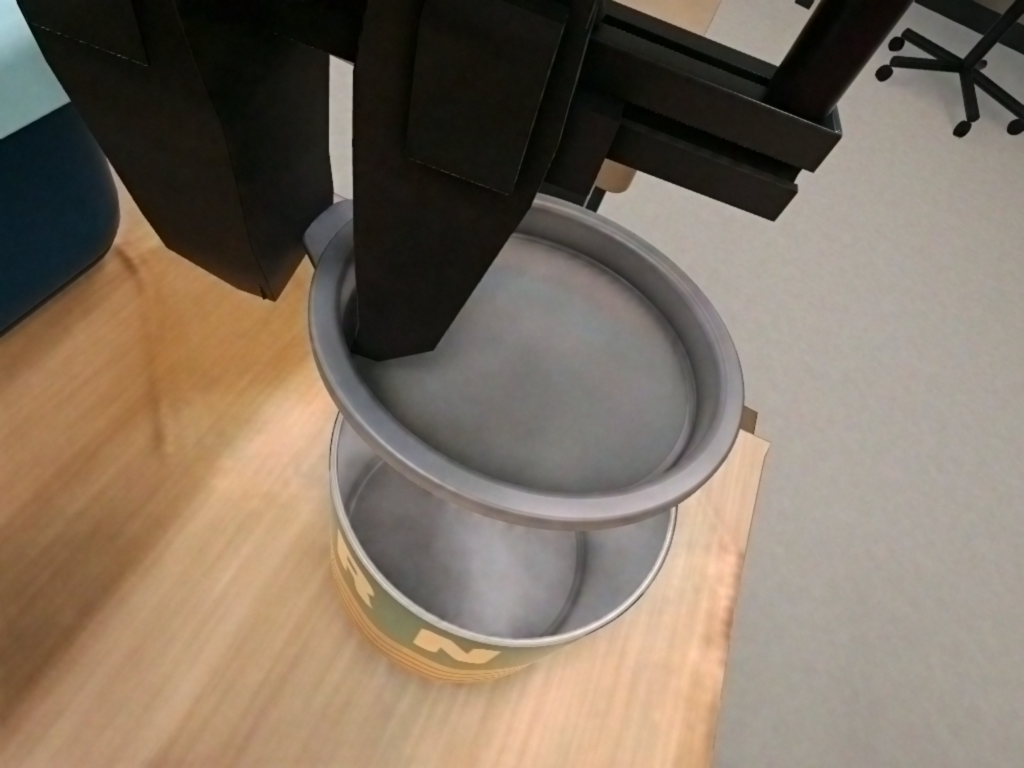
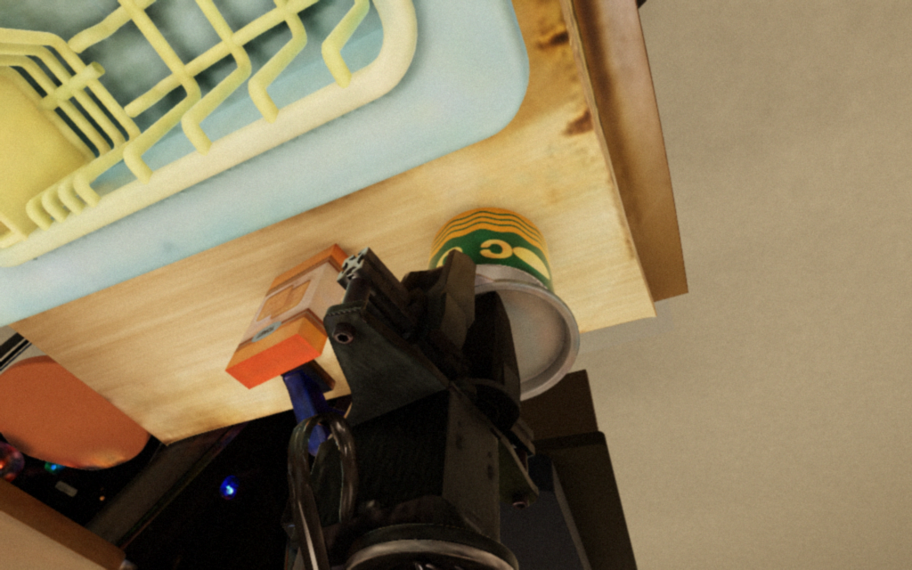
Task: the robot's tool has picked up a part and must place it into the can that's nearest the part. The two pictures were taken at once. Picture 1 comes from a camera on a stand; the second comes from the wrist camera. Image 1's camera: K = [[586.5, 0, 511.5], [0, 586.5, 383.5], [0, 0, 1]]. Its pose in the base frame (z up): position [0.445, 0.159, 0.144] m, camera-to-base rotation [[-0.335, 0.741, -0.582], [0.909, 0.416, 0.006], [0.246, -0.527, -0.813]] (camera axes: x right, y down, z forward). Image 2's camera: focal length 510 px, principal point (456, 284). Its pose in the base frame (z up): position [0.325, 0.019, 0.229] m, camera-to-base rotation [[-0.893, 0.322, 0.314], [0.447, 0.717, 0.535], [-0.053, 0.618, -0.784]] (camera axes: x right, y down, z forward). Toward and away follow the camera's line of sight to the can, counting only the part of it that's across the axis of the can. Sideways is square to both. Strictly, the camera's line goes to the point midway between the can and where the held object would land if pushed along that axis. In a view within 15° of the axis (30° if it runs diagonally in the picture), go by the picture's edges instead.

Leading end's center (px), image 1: (525, 353)
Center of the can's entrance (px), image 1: (514, 455)
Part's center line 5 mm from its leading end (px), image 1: (534, 332)
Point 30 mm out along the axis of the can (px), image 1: (567, 363)
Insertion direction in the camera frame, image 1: [-0.25, 0.53, 0.81]
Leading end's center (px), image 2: (497, 335)
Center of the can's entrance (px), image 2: (488, 319)
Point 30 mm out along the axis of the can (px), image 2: (488, 367)
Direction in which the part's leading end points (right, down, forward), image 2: [-0.03, -0.56, 0.83]
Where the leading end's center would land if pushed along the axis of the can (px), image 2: (497, 306)
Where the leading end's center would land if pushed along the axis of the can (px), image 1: (498, 412)
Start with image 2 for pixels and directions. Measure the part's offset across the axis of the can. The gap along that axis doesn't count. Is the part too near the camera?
Yes
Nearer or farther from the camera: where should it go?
farther
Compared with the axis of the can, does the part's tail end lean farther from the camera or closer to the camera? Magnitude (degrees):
Closer, 4 degrees
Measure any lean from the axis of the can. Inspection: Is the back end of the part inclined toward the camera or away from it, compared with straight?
The back end is inclined 4° toward the camera.
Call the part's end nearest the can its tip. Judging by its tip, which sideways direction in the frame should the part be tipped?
Right
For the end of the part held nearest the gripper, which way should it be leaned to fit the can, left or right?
left
